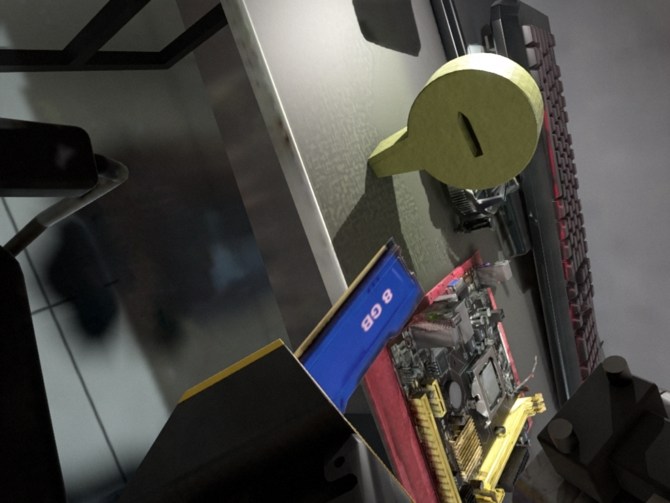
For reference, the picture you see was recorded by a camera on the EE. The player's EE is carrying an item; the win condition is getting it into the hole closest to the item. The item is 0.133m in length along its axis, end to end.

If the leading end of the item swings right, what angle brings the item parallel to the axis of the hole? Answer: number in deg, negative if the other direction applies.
-9

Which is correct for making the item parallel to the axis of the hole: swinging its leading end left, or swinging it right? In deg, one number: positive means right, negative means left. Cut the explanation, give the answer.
-9

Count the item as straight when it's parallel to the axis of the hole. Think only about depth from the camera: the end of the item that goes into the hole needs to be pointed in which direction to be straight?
Away from the camera

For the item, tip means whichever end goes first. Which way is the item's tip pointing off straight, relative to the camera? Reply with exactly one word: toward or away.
toward

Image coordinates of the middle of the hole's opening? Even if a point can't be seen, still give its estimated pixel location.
(469, 134)

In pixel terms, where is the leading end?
(406, 265)

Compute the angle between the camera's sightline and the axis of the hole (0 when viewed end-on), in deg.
28 degrees

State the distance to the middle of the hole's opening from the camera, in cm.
34.0 cm

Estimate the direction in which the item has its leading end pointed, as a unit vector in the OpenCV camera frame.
[0.55, -0.60, 0.57]

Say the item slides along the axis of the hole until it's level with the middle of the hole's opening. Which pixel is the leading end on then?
(469, 134)
